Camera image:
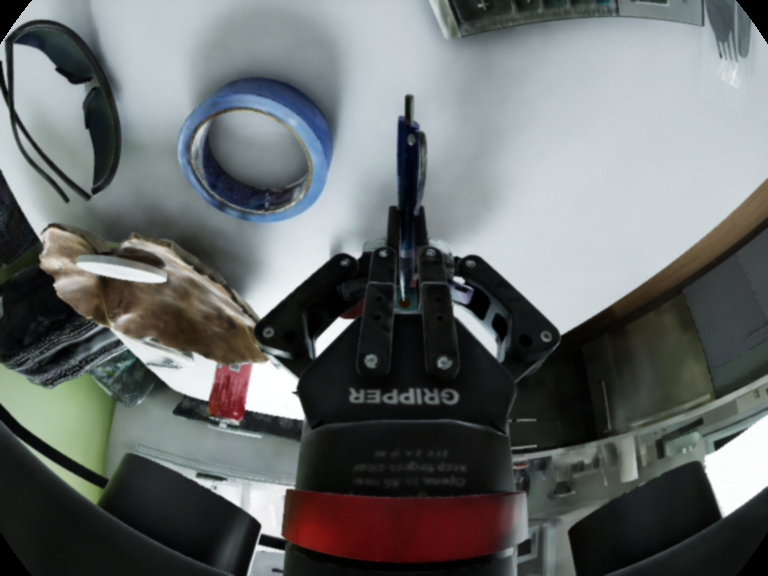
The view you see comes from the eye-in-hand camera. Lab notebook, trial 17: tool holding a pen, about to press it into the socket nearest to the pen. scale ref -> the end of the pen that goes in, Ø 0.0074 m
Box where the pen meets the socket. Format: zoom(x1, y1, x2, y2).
zoom(360, 240, 460, 340)
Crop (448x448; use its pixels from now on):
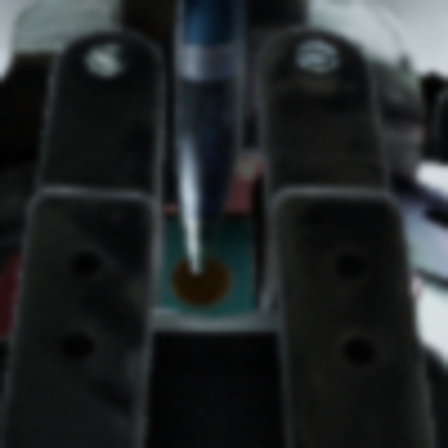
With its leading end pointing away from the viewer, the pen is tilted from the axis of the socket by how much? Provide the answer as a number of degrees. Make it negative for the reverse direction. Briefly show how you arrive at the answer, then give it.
If it were straight, the pen would be seen about 31° from end-on
It's seen about 40° from end-on
Its back end leans 40 - 31 = 9° away from the viewer, so its leading end points toward the viewer
So: -9
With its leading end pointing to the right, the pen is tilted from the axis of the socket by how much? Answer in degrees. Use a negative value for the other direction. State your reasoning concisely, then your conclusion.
Leading end at (198, 266)
50 mm back along its center line: (206, 27)
If it were straight, that would be at (209, 70)
The difference has a component of 4.6 px to the left
At about 7.48 px/mm, that's 4.6 / 7.48 = 0.6 mm
Its back end leans asin(0.6 / 50) = 1° that way, so its leading end points to the right
So: 1
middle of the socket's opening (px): (200, 280)
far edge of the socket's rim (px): (201, 255)
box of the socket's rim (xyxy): [171, 255, 229, 305]
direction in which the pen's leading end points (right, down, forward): [0.02, 0.67, 0.74]
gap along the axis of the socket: 4.7 mm
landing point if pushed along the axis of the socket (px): (197, 280)
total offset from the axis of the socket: 0.5 mm
